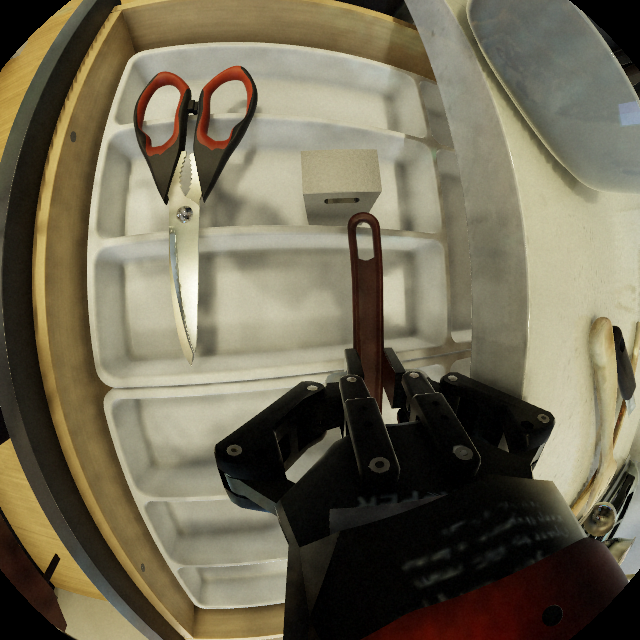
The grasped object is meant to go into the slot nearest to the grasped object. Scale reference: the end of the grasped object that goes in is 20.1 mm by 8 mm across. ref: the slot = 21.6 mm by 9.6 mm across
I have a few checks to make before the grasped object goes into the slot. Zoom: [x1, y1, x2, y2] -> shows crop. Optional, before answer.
[300, 170, 440, 310]
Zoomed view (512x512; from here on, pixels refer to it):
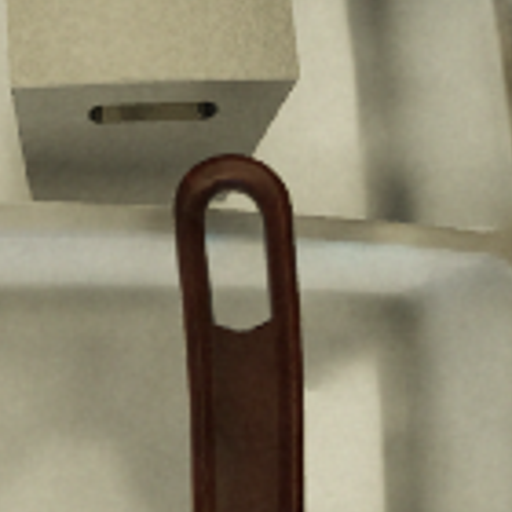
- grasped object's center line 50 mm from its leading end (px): (245, 454)
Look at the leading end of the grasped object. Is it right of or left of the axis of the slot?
right
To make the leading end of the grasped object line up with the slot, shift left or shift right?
left
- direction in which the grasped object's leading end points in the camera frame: [-0.05, -0.99, -0.10]
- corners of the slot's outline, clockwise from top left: (88, 105), (221, 101), (214, 119), (87, 123)
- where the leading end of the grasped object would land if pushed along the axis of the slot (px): (223, 111)
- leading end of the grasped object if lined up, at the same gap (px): (156, 156)
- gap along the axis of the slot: 7.9 mm
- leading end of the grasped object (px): (227, 155)
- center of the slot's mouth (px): (153, 112)
